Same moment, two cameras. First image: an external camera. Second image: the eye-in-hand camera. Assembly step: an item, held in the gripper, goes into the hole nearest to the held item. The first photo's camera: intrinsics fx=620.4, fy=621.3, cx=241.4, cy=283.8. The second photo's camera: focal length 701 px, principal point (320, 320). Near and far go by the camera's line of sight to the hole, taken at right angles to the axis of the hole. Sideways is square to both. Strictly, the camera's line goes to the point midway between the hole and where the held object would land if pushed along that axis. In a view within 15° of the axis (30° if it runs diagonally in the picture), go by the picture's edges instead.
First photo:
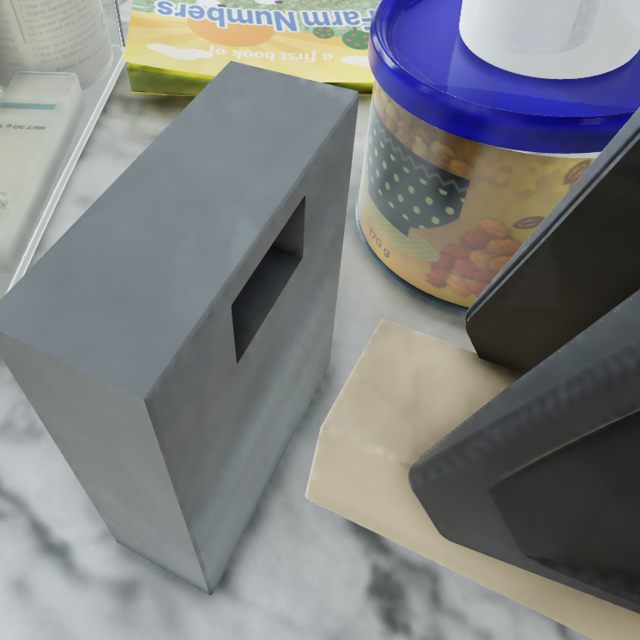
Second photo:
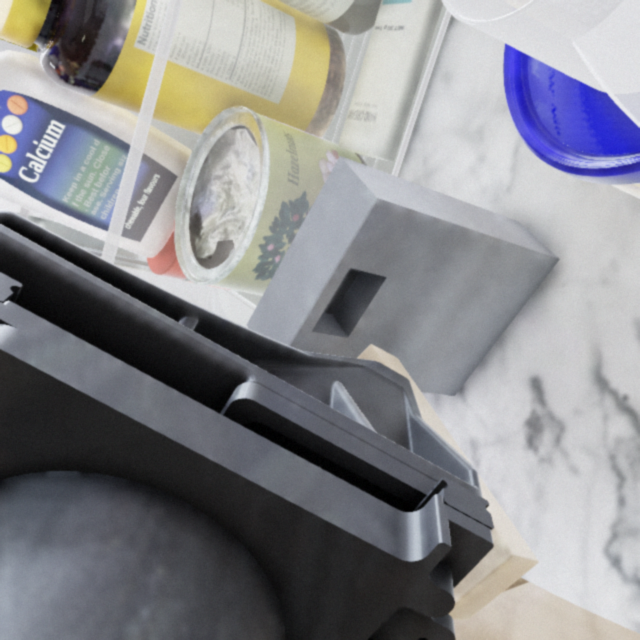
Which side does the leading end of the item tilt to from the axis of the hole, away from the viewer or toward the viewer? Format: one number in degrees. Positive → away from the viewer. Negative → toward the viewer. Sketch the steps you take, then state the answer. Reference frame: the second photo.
If it were straight, the item would be seen about 53° from end-on
It's seen about 53° from end-on
Its back end leans 53 - 53 = 0°
So: 0
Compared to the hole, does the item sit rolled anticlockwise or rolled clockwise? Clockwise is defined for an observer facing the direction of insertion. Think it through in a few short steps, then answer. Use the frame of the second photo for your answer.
Across its leading end, its midline runs from (331, 403) to (384, 350)
Matched to the hole, that would run from (338, 405) to (377, 348)
So it's rolled about 15° clockwise
So: clockwise
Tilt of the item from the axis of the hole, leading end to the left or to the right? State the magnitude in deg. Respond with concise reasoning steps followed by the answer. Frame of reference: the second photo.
Leading end at (357, 377)
50 mm back along its center line: (437, 506)
If it were straight, that would be at (437, 505)
The difference has a component of 0.5 px to the left
At about 3.77 px/mm, that's 0.5 / 3.77 = 0.1 mm
Its back end leans asin(0.1 / 50) = 0° that way
So: 0°
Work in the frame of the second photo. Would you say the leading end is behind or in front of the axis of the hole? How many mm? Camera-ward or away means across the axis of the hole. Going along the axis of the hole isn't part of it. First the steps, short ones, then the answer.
The second photo: leading end at (357, 377), hole at (348, 304)
The first photo: leading end at (344, 402), hole at (271, 278)
Let g be the gap along the axis, d the offset away from the second photo's camera, and s the offset to the right in the second photo
s ≈ -10.4 mm
In the second photo it looks 20.4 mm out along the axis: 0.74 g + 0.67 d + 0.02 s = 20.4
In the first photo it looks 13.0 mm across the axis (down is positive): 0.95 d - 0.31 s = 13.0
Solving: g = 18.5 mm, d = 10.3 mm
So: behind, 10.3 mm
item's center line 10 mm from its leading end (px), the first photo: (413, 432)
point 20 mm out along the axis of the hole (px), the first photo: (391, 321)
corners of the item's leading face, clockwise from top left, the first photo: (381, 316), (362, 384), (303, 499), (319, 427)
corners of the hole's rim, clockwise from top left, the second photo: (350, 268), (386, 277), (347, 337), (311, 331)
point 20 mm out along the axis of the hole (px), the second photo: (376, 345)
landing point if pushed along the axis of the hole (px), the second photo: (333, 339)
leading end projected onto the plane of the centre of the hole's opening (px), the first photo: (229, 354)
